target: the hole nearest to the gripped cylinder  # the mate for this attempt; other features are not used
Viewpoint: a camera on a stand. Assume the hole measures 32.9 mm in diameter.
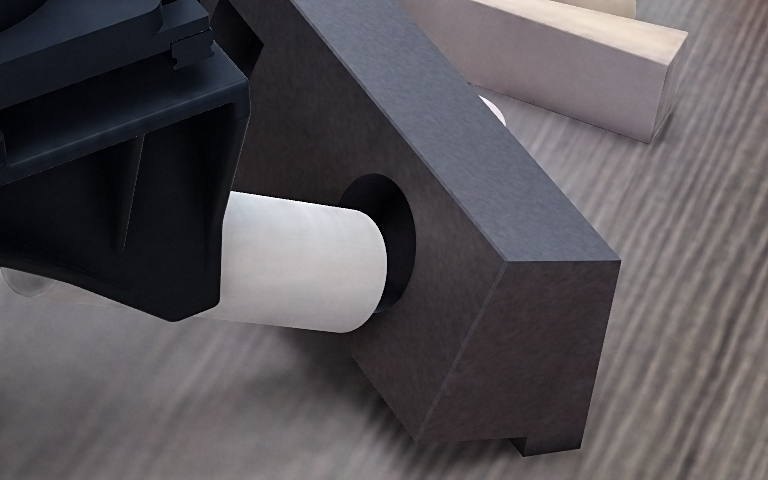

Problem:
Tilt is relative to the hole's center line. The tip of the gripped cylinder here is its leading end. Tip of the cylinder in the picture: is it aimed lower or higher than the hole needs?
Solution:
lower
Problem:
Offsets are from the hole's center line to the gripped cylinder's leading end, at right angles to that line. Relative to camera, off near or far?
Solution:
Far
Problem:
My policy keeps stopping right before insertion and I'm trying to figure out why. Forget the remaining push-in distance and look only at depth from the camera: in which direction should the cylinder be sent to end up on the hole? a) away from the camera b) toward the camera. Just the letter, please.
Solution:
b
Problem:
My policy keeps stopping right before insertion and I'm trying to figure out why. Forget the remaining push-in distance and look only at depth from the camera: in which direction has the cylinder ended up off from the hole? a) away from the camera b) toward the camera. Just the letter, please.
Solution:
a
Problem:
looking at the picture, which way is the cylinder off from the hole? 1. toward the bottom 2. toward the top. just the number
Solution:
1
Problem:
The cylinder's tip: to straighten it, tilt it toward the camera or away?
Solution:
Toward, by 4°.
